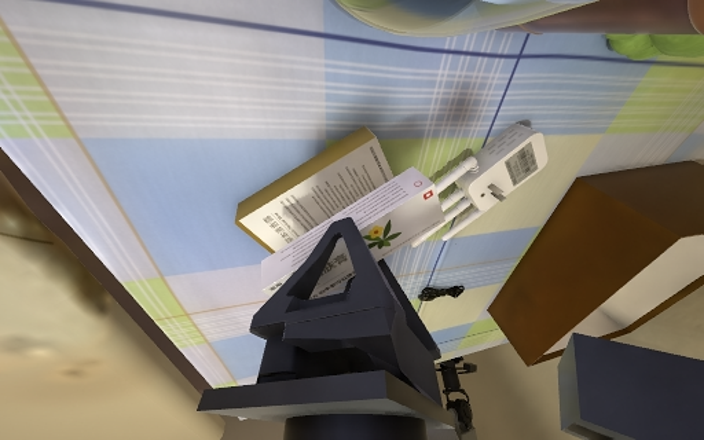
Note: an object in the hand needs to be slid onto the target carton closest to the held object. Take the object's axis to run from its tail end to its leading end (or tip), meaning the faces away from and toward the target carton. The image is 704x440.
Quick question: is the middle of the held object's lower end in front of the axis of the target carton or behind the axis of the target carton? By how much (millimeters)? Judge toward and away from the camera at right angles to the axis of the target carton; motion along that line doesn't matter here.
in front, 7 mm

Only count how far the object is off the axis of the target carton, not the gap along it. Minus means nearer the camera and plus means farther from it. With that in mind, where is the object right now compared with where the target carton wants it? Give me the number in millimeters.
-7 mm

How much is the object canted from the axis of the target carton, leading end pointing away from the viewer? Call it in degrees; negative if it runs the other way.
1

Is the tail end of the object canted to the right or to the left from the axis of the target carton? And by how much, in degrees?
right, 3 degrees

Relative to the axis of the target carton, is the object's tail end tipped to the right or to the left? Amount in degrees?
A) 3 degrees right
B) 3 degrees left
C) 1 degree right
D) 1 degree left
A

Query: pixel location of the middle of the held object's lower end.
(346, 230)

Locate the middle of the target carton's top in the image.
(321, 205)

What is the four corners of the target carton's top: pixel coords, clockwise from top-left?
(233, 223), (376, 136), (399, 189), (277, 259)

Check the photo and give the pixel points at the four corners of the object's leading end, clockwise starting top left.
(260, 261), (412, 165), (425, 201), (290, 284)

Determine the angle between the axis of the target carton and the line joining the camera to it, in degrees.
35 degrees

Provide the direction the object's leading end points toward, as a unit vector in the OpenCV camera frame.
[-0.30, -0.57, 0.77]

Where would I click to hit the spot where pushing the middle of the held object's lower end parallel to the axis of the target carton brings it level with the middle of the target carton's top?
(333, 195)

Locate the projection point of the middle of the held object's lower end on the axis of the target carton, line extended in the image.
(331, 241)
